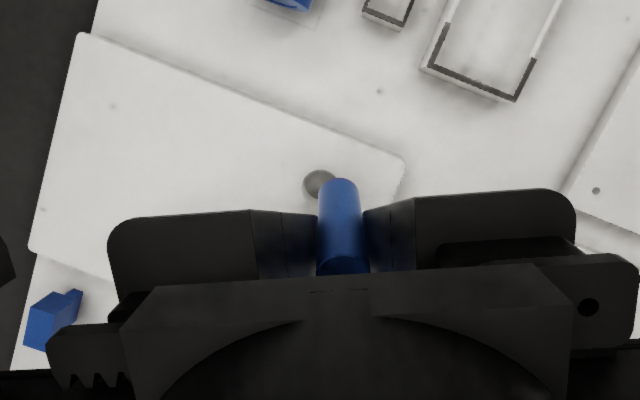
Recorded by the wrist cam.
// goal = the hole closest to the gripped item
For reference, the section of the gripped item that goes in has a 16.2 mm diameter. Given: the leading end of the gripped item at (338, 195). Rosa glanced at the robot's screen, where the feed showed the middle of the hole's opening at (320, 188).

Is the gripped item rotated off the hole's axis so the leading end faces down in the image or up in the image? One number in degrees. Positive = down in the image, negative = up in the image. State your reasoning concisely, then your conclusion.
Leading end at (338, 195)
30 mm back along its center line: (339, 237)
If it were straight, that would be at (337, 216)
The difference has a component of 22.5 px down in the image
At about 2.91 px/mm, that's 22.5 / 2.91 = 7.7 mm
Its rear end leans asin(7.7 / 30) = 15° that way, so its leading end points up in the image
Answer: -15
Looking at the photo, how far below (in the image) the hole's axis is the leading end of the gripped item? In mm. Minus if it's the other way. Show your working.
Leading end at (338, 195), hole at (320, 188)
Gap along the axis ≈ 21.4 mm
Pushed straight in, it lands at (339, 184)
Its miss has a component of 4.5 px up in the image
Scale that way ≈ 2.22 px/mm
Offset = 4.5 / 2.22 = 2.0 mm
Answer: -2.0
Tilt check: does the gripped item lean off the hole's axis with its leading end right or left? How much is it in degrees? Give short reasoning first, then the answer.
Leading end at (338, 195)
30 mm back along its center line: (339, 237)
If it were straight, that would be at (337, 216)
The difference has a component of 2.5 px right
At about 3.04 px/mm, that's 2.5 / 3.04 = 0.8 mm
Its rear end leans asin(0.8 / 30) = 2° that way, so its leading end points left
Answer: left, 2 deg
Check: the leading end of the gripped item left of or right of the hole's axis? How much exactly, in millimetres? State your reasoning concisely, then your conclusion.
Leading end at (338, 195), hole at (320, 188)
Gap along the axis ≈ 21.4 mm
Pushed straight in, it lands at (339, 184)
Its miss has a component of 18.9 px right
Scale that way ≈ 2.26 px/mm
Offset = 18.9 / 2.26 = 8.4 mm
Answer: right, 8.4 mm
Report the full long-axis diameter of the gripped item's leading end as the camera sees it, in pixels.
41 px
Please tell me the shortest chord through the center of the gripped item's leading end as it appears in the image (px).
36 px
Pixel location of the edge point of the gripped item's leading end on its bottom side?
(338, 213)
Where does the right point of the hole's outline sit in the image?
(339, 188)
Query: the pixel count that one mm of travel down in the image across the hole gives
2.2
